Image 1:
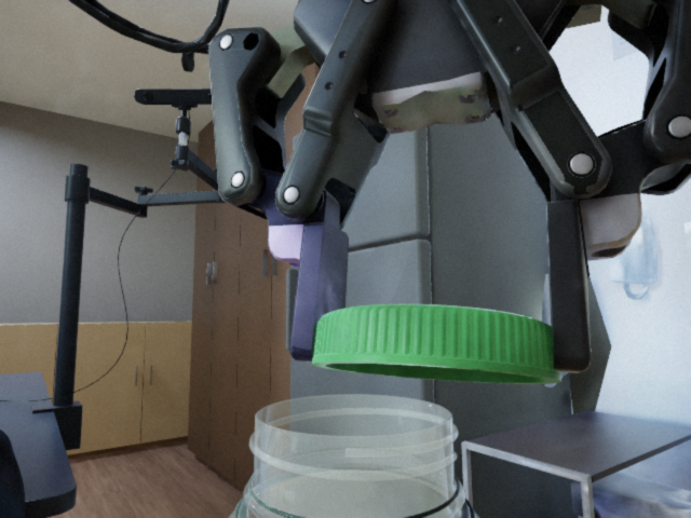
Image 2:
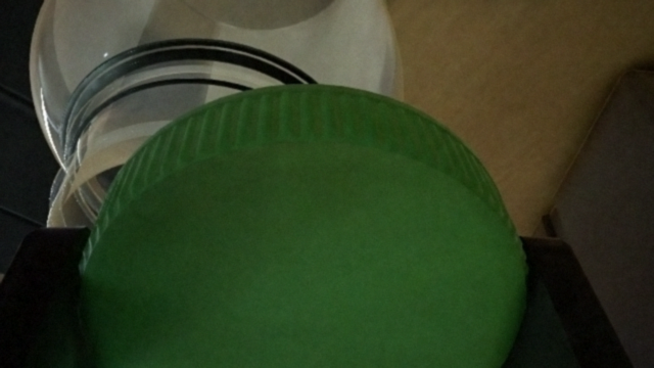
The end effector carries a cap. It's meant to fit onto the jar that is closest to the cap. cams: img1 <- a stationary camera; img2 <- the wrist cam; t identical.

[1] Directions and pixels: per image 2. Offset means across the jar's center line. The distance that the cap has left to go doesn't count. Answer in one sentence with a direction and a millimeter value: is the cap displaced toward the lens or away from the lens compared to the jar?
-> It is displaced 10 mm toward the lens.
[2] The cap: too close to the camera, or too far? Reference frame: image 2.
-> Too close
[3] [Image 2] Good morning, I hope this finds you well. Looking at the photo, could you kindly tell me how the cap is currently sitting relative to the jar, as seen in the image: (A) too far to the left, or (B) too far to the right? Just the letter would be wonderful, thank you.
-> B
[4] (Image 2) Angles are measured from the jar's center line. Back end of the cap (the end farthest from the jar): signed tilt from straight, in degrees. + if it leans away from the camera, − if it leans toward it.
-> -11°
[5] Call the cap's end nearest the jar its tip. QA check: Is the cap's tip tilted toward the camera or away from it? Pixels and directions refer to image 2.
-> The tip is tilted 11° away from the camera.
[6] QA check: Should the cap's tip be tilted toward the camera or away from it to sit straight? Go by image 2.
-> The tip should be tilted 11° toward the camera.
